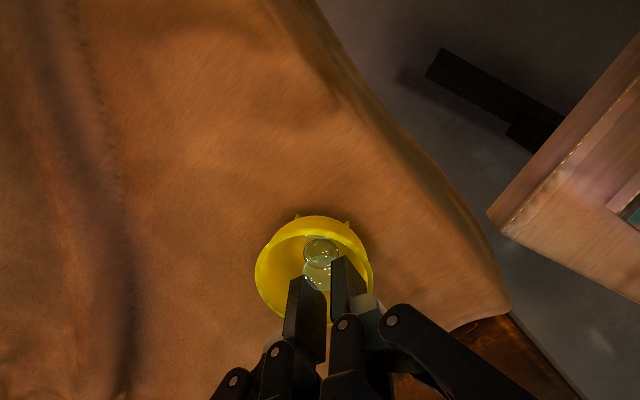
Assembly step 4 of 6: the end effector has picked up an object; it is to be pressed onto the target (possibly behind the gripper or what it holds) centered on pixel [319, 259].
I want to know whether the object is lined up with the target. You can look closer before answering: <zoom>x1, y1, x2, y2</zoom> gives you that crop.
<zoom>290, 200, 390, 300</zoom>
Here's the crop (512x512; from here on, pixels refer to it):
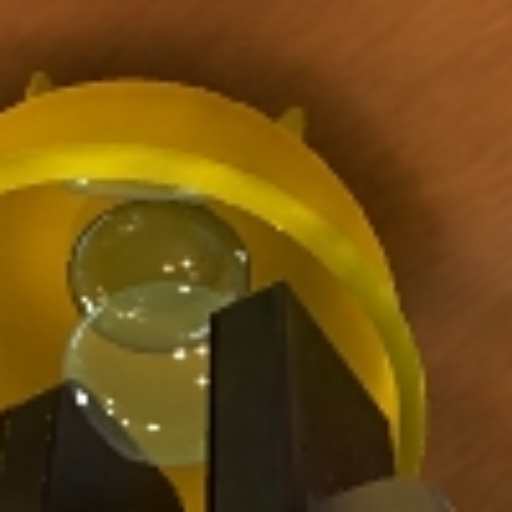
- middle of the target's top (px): [153, 305]
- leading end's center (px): [172, 356]
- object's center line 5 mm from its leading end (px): [168, 390]
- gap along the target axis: 21.3 mm
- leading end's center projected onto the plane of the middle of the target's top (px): [188, 237]
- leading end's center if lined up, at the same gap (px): [133, 430]
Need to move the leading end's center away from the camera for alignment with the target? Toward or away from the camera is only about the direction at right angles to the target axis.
yes
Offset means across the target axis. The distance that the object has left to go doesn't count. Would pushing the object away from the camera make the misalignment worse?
No
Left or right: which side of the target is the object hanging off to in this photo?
right
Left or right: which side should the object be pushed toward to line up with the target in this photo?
left
